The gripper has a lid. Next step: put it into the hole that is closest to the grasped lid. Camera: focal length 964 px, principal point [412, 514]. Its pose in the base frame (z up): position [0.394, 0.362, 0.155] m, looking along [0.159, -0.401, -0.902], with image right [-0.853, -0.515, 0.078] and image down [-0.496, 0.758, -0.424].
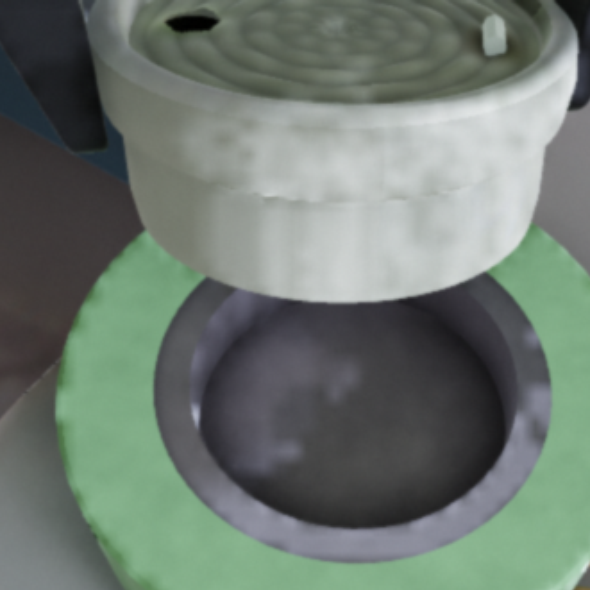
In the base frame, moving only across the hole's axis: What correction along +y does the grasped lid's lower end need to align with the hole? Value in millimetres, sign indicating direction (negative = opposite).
-2.2
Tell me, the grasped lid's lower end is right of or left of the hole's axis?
Left
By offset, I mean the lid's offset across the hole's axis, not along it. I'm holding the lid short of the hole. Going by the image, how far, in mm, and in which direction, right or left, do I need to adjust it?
3.2 mm, right
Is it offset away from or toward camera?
Toward
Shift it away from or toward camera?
Away
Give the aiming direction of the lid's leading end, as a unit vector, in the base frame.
[-0.18, 0.26, -0.95]
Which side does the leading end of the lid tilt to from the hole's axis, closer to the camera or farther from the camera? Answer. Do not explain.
Closer
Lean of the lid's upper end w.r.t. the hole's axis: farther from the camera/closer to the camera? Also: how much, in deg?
Farther, 18.3°
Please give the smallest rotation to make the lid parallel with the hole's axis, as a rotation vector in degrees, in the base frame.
[-15, -11, 0]
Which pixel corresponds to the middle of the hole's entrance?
[355, 379]
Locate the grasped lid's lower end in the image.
[337, 190]
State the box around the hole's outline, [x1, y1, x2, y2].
[189, 250, 517, 529]
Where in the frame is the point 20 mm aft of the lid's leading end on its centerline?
[336, 10]
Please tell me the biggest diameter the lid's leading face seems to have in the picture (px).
399 px
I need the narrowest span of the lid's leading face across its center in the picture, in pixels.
198 px
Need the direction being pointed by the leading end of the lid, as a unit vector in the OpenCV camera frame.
[-0.05, 0.69, 0.73]
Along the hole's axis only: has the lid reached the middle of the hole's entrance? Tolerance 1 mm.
No
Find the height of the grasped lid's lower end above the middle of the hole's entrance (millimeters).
41.8 mm
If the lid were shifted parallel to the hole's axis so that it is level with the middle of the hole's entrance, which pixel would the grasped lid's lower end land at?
[335, 382]
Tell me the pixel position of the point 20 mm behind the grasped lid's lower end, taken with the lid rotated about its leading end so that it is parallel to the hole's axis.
[339, 44]
